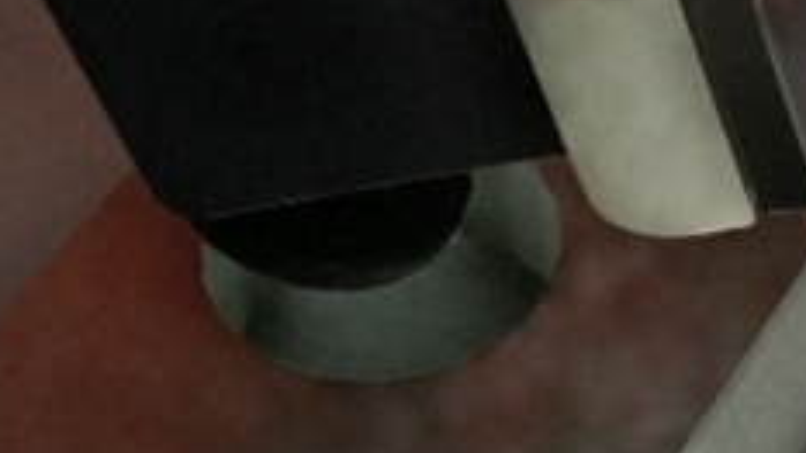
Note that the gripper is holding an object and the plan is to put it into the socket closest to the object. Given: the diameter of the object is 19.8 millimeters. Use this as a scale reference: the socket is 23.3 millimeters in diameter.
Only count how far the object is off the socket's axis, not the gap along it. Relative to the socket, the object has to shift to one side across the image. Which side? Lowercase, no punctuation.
right
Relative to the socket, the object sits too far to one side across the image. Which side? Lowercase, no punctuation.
left
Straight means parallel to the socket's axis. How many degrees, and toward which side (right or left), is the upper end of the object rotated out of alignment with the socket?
19° to the right
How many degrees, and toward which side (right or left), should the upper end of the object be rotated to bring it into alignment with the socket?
19° to the left
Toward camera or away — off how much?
3.0 mm away from the camera.
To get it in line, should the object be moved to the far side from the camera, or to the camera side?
To the camera side, 3.0 mm.
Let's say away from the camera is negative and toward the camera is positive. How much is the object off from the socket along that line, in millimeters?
-3.0 mm
